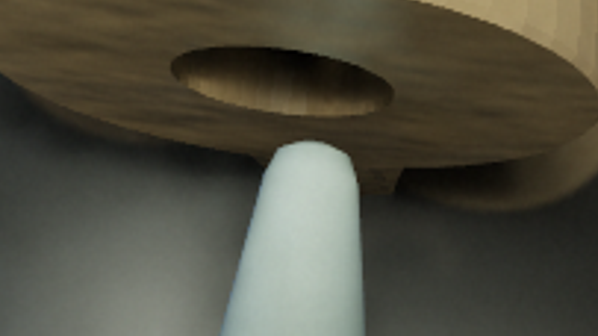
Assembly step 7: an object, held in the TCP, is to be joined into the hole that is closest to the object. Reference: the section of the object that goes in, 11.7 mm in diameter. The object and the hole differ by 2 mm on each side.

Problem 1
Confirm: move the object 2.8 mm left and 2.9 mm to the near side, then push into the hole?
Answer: Yes. It's already straight, so go ahead.
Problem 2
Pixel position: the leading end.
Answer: (314, 145)
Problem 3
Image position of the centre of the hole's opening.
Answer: (282, 82)
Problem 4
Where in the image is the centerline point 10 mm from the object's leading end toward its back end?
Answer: (298, 288)
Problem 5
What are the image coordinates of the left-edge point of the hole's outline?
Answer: (169, 68)
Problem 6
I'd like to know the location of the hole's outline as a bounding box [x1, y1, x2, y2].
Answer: [169, 45, 394, 116]
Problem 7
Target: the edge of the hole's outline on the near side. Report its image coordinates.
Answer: (285, 48)
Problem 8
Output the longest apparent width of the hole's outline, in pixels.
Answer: 227
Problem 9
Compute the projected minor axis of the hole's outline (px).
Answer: 64
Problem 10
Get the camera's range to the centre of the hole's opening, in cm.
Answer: 11.9 cm
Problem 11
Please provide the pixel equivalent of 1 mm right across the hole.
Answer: 14.5
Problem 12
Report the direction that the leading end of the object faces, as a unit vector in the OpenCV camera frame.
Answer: [0.12, -0.92, 0.38]
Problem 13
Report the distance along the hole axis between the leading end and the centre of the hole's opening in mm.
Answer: 3.4 mm
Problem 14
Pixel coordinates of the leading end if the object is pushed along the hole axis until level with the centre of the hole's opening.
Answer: (320, 99)
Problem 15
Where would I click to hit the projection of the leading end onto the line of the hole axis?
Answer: (276, 130)
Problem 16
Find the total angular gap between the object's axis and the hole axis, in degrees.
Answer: 1
